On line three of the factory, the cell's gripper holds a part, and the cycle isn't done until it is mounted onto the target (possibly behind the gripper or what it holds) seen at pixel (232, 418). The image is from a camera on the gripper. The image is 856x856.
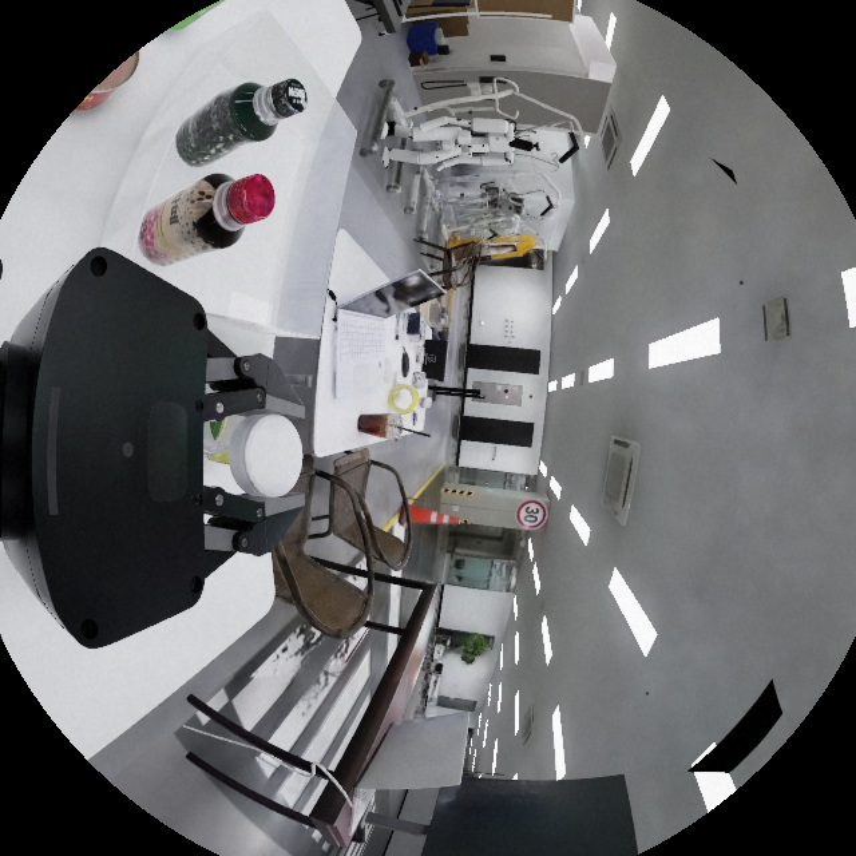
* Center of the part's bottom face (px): [260, 455]
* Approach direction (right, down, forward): [-0.98, -0.10, 0.19]
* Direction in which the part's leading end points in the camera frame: [-0.95, 0.04, 0.32]
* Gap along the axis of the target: 18.4 mm

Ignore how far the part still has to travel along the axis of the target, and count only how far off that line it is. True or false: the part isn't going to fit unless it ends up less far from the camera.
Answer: True

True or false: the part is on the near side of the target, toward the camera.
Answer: False

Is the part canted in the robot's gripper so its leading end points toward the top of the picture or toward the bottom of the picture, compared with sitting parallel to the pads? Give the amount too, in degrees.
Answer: 0°

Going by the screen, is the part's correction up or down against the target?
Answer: The correction is up on the screen.

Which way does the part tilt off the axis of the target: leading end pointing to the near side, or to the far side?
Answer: Far side

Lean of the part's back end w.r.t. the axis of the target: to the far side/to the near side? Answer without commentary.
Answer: Near side
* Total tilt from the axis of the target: 11°
